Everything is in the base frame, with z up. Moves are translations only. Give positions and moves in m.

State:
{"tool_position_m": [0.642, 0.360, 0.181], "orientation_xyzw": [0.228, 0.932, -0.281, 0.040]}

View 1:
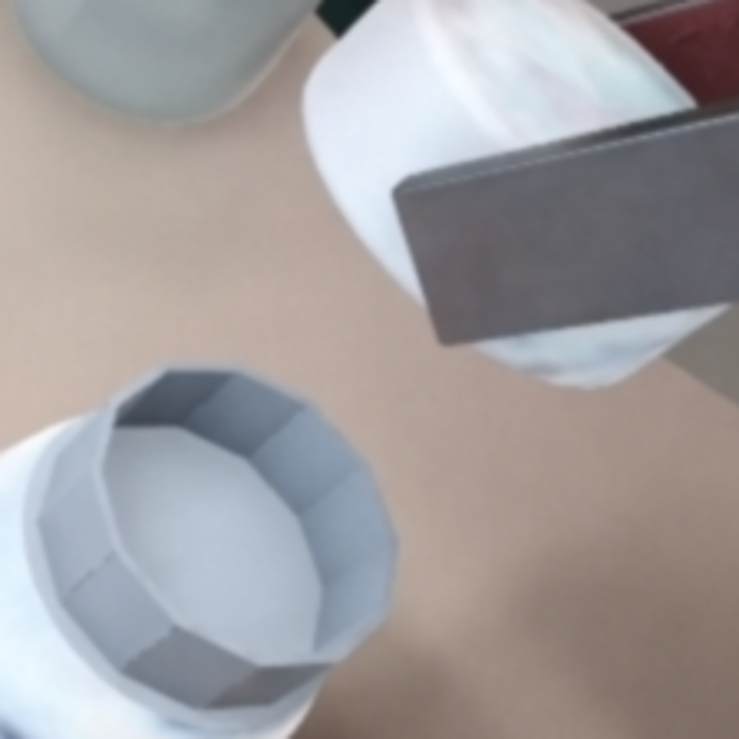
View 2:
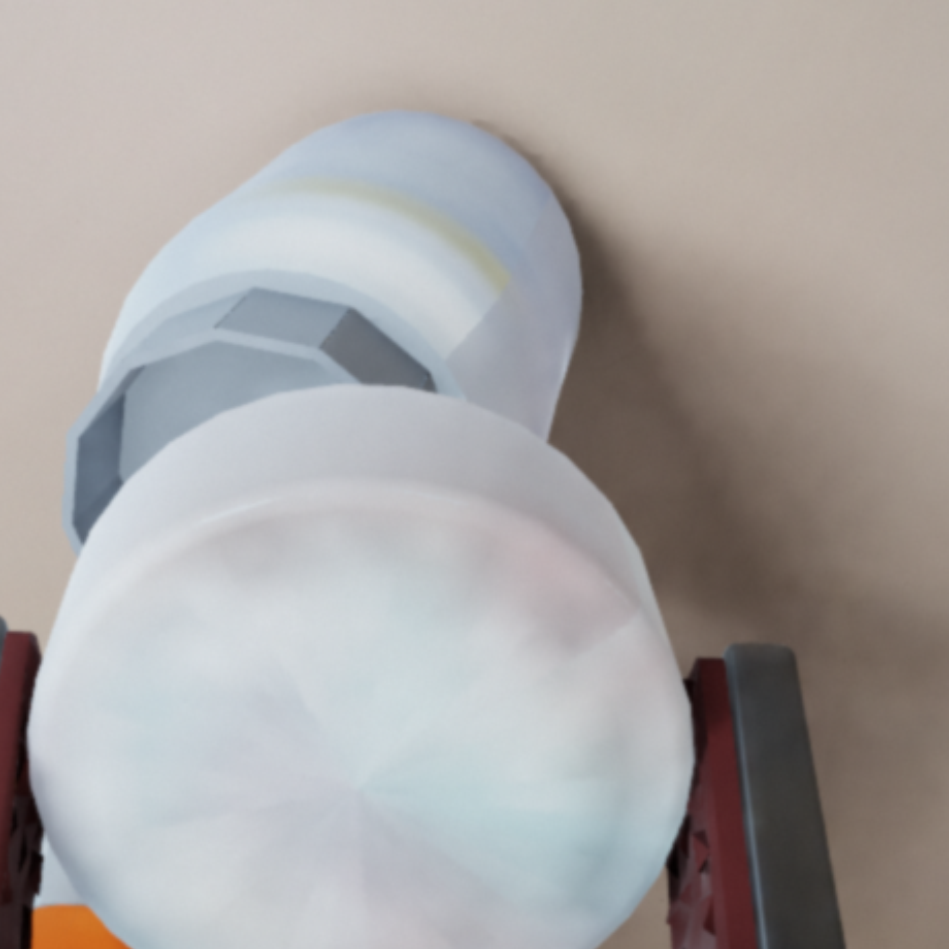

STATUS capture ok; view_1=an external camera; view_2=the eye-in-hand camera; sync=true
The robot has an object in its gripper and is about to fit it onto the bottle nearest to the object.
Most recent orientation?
[0.228, 0.932, -0.281, 0.040]
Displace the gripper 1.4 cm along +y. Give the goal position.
[0.642, 0.374, 0.181]
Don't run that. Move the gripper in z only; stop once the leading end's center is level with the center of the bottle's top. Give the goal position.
[0.642, 0.360, 0.141]
